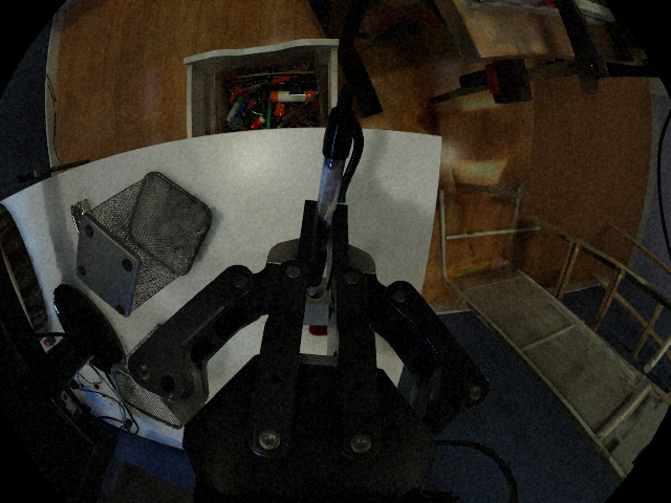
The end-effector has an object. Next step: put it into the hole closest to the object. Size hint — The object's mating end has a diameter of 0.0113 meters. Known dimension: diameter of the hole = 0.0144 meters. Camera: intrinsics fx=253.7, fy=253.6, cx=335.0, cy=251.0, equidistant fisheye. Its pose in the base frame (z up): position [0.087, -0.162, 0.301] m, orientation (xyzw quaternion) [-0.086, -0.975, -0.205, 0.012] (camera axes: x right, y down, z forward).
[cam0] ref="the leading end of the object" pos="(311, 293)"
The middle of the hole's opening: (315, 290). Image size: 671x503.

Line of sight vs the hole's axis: 29 degrees
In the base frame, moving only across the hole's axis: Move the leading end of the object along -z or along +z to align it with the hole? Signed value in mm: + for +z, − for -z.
-4.6
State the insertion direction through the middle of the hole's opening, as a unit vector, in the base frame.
[0.27, 0.84, -0.48]
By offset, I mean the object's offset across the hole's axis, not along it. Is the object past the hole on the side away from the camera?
No
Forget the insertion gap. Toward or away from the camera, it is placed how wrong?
Too much toward the camera
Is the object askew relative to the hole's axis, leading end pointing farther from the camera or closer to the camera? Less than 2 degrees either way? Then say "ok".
ok
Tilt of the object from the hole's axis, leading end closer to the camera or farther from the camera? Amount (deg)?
1 degree farther
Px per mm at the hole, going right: 1.3
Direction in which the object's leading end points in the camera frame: [-0.15, 0.60, 0.78]
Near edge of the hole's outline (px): (313, 298)
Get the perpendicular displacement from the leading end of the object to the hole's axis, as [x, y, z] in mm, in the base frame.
[-3.3, -1.6, -4.6]
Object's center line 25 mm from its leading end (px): (314, 275)
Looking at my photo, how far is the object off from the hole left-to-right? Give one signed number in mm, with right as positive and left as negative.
-2.3 mm
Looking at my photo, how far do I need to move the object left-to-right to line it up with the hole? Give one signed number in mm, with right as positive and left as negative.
+2.3 mm
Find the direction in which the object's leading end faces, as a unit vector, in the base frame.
[0.26, 0.83, -0.49]
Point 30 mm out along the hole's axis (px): (318, 269)
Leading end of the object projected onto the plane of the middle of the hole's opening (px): (311, 296)
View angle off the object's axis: 28 degrees
